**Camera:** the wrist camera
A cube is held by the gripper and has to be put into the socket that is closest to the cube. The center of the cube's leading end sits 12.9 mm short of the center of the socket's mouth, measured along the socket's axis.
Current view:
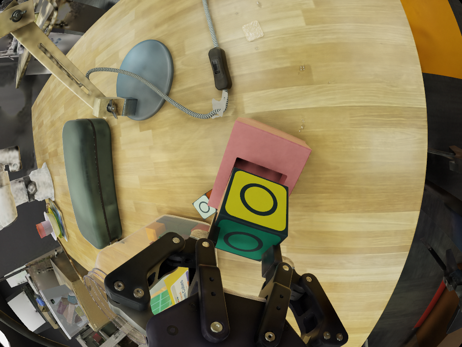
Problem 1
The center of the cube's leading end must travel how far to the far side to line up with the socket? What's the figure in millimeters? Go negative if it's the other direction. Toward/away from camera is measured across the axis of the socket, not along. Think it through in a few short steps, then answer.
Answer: Leading end at (252, 195), socket at (253, 189)
Gap along the axis ≈ 12.9 mm
Pushed straight in, it lands at (252, 189)
Its miss has a component of 0.1 px to the near side
Scale that way ≈ 0.86 px/mm
Offset = 0.1 / 0.86 = 0.1 mm
=> 0.1
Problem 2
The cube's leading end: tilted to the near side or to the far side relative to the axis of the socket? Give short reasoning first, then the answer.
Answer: Leading end at (252, 195)
50 mm back along its center line: (243, 238)
If it were straight, that would be at (250, 226)
The difference has a component of 14.5 px to the far side
At about 0.97 px/mm, that's 14.5 / 0.97 = 14.9 mm
Its tail end leans asin(14.9 / 50) = 17° that way, so its leading end points to the near side
=> Near side
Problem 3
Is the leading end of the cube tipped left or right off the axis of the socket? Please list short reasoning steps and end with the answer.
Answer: Leading end at (252, 195)
50 mm back along its center line: (243, 238)
If it were straight, that would be at (250, 226)
The difference has a component of 5.7 px left
At about 1.27 px/mm, that's 5.7 / 1.27 = 4.5 mm
Its tail end leans asin(4.5 / 50) = 5° that way, so its leading end points right
=> Right
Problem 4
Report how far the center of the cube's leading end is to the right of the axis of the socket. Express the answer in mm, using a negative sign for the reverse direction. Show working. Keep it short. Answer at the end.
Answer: Leading end at (252, 195), socket at (253, 189)
Gap along the axis ≈ 12.9 mm
Pushed straight in, it lands at (252, 189)
Its miss has a component of 0.5 px left
Scale that way ≈ 0.96 px/mm
Offset = 0.5 / 0.96 = 0.5 mm
=> -0.5
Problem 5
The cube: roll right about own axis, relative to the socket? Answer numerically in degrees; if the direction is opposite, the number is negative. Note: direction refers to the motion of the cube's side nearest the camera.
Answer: 1
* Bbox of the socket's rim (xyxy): [220, 156, 287, 217]
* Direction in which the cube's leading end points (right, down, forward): [0.21, -0.63, 0.75]
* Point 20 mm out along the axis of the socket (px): (252, 198)
